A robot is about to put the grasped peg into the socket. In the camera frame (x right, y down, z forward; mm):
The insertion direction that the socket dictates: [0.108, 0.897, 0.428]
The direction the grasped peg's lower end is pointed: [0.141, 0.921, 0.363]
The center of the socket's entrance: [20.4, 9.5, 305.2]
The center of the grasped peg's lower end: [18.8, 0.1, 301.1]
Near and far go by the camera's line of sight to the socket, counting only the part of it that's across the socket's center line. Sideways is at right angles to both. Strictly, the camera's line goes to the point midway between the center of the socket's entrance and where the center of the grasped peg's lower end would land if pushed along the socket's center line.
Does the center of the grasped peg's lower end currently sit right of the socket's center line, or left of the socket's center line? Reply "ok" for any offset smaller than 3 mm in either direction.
ok
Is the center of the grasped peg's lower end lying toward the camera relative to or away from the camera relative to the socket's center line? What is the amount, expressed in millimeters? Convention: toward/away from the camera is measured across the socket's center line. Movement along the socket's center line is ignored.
away, 0.3 mm
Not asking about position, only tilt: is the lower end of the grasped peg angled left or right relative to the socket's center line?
right
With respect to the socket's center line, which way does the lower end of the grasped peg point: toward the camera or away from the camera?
toward
